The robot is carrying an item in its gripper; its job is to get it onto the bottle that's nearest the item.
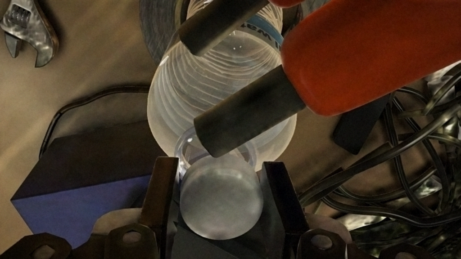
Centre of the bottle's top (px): (210, 174)
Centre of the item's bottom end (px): (220, 189)
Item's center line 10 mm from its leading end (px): (221, 206)
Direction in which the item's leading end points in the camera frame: [-0.05, -0.44, 0.90]
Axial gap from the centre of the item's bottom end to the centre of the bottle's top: 4.8 mm
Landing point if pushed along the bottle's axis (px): (221, 179)
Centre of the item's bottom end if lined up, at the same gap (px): (209, 183)

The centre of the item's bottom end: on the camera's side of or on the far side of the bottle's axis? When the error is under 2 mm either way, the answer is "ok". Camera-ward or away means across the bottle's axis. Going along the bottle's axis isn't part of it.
ok

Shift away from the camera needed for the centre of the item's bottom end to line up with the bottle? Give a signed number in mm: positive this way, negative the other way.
-1.4

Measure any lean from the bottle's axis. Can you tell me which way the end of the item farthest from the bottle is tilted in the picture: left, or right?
Right

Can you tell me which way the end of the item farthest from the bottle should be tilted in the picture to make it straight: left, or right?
Left

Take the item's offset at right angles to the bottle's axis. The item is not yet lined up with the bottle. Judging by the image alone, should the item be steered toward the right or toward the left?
Toward the left

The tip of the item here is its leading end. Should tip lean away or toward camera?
toward

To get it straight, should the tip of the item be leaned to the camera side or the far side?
Lean it 7° to the camera side.
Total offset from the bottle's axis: 4.1 mm
